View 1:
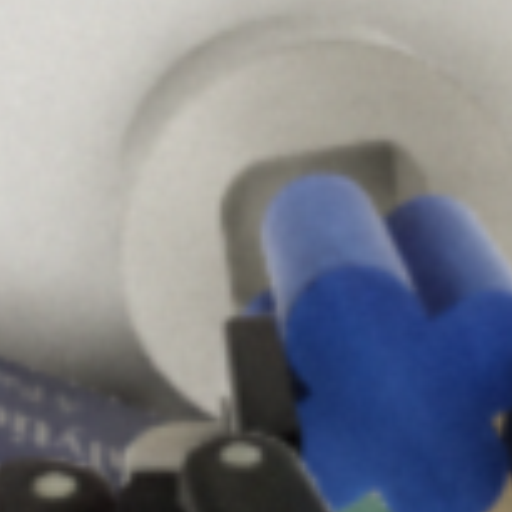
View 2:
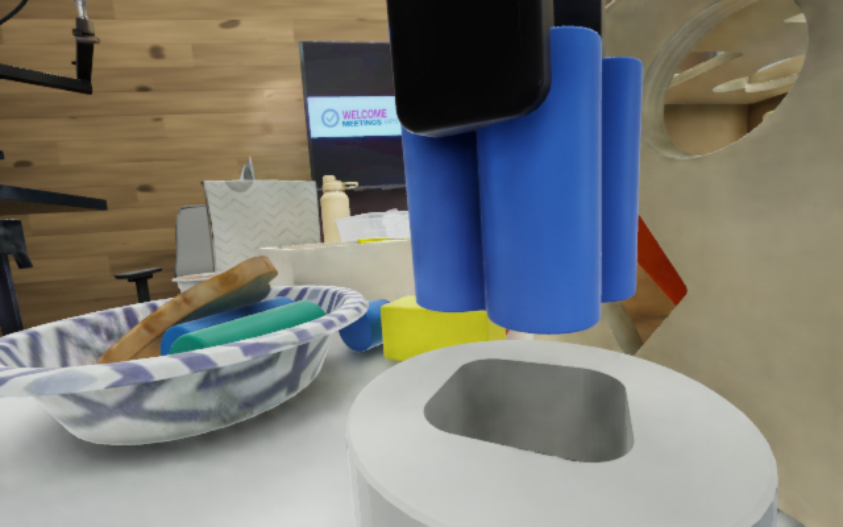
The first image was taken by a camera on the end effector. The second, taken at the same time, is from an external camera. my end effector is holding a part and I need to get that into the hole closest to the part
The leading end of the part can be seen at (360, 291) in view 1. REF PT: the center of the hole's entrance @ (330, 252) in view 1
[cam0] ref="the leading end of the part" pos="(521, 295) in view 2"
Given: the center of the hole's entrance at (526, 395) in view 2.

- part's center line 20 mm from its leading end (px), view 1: (379, 344)
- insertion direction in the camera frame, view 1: [-0.03, -0.34, 0.94]
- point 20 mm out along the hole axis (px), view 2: (522, 301)
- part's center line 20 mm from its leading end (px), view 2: (518, 195)
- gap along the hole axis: 21 mm
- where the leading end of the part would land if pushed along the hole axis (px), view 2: (525, 394)
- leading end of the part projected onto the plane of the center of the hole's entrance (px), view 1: (333, 250)
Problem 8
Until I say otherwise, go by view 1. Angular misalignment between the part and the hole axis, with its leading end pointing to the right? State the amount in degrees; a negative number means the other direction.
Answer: 4
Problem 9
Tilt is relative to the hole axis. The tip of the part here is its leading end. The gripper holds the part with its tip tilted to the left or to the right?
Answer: The tip is tilted to the right.
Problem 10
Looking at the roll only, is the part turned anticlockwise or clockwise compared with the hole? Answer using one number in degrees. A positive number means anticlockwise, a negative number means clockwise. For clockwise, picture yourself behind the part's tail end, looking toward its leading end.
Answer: -20
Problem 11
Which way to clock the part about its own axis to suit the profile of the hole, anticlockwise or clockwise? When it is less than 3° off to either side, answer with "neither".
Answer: anticlockwise
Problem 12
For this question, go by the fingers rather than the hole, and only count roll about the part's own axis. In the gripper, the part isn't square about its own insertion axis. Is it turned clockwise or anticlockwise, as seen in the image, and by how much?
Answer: clockwise, 11°
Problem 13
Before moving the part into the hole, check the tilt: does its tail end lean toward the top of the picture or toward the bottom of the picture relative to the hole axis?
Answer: down
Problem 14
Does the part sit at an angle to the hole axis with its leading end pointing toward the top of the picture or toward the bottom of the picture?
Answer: up
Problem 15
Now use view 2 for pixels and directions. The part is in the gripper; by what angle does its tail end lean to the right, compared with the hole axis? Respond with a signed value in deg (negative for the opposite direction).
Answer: 0
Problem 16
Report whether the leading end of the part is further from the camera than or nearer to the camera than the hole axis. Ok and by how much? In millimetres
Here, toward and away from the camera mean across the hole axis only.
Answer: further, 1 mm
